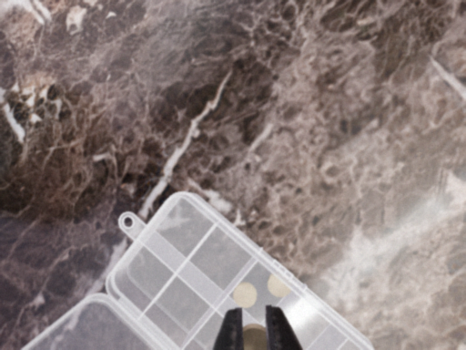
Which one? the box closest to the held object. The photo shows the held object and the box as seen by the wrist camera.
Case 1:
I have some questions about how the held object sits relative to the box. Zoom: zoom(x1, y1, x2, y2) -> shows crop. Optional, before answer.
zoom(170, 210, 310, 350)
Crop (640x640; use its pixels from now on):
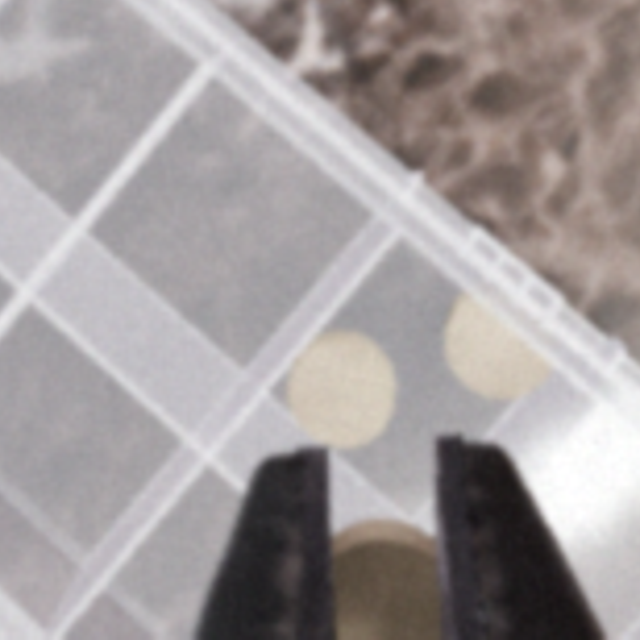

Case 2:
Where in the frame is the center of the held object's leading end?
(382, 581)

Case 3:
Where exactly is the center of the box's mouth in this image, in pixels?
(399, 430)

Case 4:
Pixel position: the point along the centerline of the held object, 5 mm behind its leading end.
(384, 624)

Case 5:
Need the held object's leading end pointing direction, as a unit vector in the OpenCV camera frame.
[0.05, -0.04, 1.00]

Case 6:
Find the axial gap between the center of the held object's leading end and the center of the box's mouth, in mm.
25.2 mm

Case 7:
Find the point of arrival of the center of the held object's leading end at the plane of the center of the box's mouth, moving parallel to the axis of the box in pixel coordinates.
(403, 430)

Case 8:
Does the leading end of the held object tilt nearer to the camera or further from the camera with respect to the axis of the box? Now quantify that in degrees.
nearer, 1 degree

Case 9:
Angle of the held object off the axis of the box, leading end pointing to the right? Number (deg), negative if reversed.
-7

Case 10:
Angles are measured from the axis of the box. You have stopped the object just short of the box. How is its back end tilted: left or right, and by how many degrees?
Right, 7°
